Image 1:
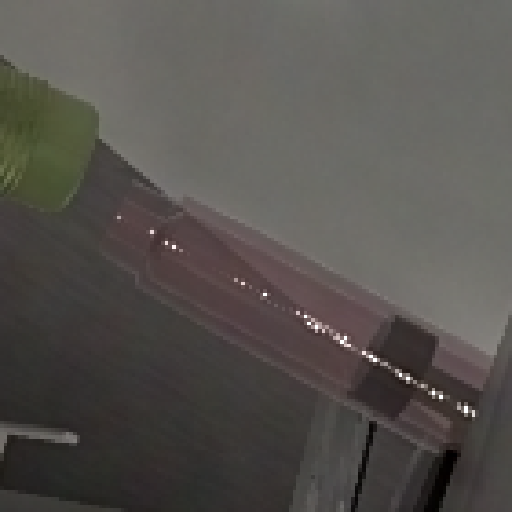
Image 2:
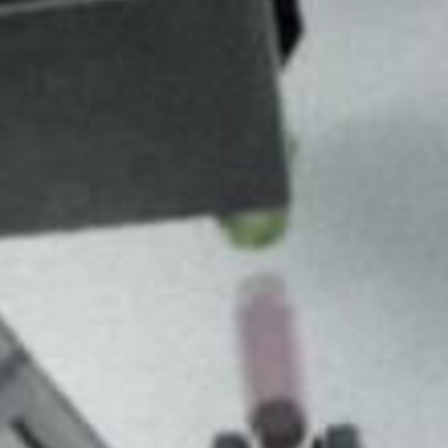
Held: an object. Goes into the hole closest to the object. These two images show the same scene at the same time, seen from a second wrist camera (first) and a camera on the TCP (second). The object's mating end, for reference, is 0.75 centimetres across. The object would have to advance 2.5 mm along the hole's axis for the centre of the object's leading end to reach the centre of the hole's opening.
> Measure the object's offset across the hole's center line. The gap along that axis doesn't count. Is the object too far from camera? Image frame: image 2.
No
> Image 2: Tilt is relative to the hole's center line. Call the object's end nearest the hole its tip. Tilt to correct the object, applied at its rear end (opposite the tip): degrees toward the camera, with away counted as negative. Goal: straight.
-19°
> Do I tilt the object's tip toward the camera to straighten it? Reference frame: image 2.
Yes.
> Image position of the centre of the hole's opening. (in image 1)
(76, 160)
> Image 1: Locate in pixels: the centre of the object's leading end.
(115, 216)
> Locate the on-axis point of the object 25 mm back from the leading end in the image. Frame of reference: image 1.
(439, 391)
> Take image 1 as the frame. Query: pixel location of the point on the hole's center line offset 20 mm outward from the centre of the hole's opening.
(317, 255)
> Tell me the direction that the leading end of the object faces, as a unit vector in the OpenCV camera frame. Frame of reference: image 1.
[-0.88, -0.48, 0.02]
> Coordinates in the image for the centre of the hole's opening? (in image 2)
(253, 222)
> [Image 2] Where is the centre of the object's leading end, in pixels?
(261, 287)
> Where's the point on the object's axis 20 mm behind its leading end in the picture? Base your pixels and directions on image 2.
(277, 418)
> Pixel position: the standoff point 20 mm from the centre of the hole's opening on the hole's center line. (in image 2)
(267, 318)
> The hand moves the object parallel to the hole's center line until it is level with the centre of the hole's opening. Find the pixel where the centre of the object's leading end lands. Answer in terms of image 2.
(259, 274)
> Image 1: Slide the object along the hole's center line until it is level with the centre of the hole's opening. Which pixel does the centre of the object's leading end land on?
(83, 203)
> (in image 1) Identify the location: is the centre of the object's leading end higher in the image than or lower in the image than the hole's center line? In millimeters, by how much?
Lower, 2.6 mm
